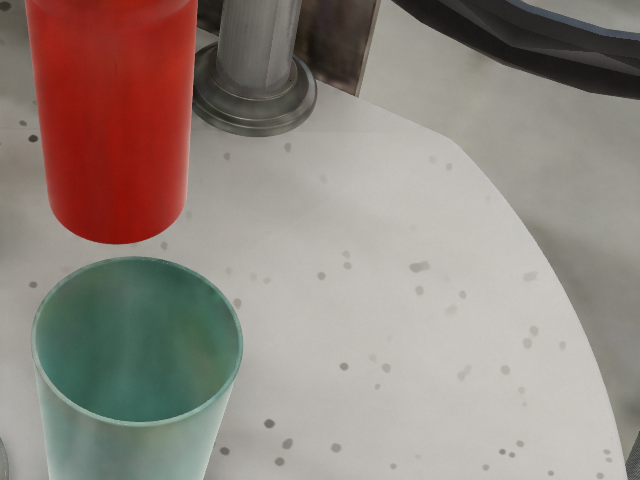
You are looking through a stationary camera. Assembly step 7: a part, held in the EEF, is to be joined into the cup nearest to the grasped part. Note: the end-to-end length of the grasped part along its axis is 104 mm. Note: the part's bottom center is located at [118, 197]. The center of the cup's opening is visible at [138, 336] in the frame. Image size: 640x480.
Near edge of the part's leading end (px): [113, 248]
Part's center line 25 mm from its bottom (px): [115, 116]
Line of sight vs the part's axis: 45°
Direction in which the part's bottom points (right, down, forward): [-0.08, 0.68, 0.73]
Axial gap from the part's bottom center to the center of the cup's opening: 20.6 mm
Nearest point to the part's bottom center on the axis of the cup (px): [143, 280]
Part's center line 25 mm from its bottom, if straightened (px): [122, 119]
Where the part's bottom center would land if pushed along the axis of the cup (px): [114, 255]
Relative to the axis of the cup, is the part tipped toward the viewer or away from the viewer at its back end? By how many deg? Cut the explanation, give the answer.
Away, 2°
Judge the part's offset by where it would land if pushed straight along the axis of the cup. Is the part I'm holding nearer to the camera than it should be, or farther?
It's farther than it should be.
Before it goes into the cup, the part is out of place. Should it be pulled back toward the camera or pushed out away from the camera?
Pulled back
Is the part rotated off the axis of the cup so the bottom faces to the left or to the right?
Right
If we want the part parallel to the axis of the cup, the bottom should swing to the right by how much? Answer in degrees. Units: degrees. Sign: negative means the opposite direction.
-4
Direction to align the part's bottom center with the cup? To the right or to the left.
Right
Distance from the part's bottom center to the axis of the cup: 24.5 mm
